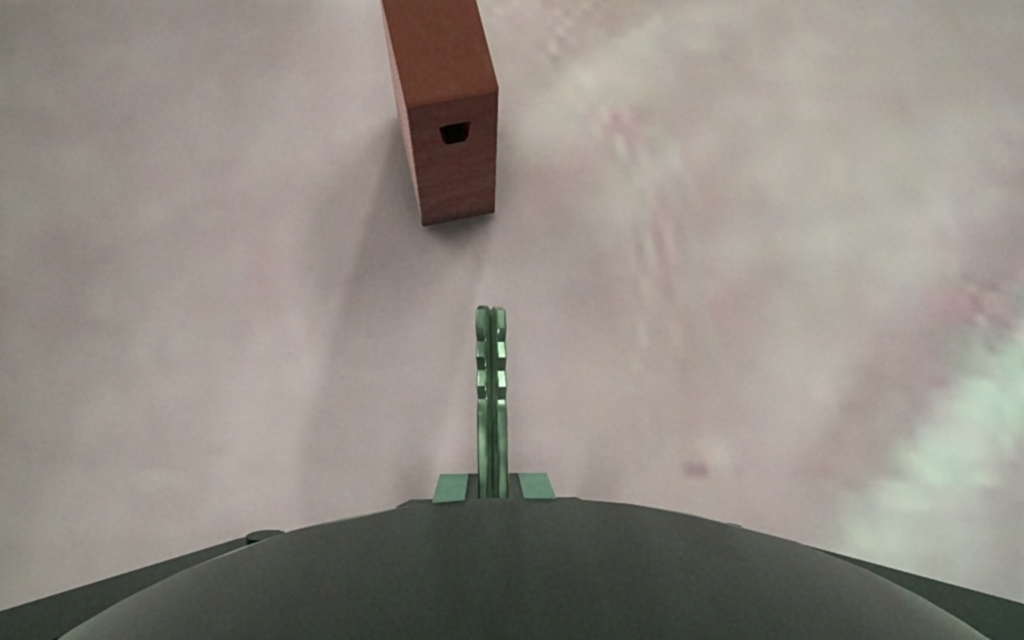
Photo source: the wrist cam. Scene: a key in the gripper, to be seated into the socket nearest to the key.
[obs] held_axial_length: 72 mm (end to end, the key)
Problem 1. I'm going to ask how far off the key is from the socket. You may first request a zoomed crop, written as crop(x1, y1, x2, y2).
crop(210, 0, 770, 560)
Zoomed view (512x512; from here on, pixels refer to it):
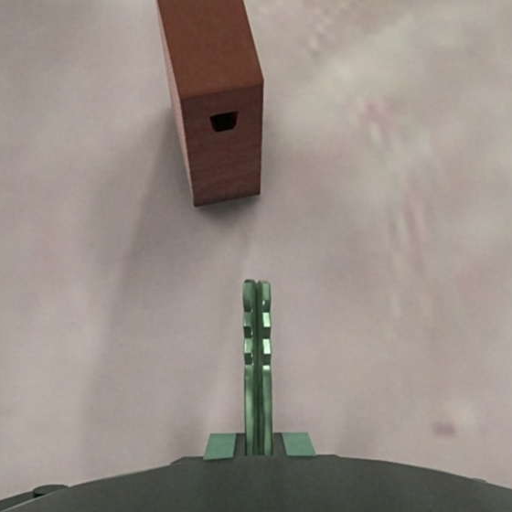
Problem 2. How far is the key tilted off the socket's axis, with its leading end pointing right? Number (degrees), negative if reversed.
13
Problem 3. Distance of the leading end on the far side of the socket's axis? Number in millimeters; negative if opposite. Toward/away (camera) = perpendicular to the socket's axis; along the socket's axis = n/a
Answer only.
-2.1
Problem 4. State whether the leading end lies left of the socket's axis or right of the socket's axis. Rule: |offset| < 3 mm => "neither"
neither
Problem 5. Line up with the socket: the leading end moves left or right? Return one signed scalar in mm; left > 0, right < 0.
-1.0
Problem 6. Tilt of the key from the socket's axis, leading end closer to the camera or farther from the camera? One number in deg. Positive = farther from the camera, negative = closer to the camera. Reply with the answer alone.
-23
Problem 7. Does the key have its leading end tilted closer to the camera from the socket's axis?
yes
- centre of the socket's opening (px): [224, 122]
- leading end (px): [256, 279]
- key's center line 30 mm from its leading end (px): [258, 435]
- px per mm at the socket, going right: 4.9
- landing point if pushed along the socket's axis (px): [218, 118]
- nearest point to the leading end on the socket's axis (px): [262, 281]
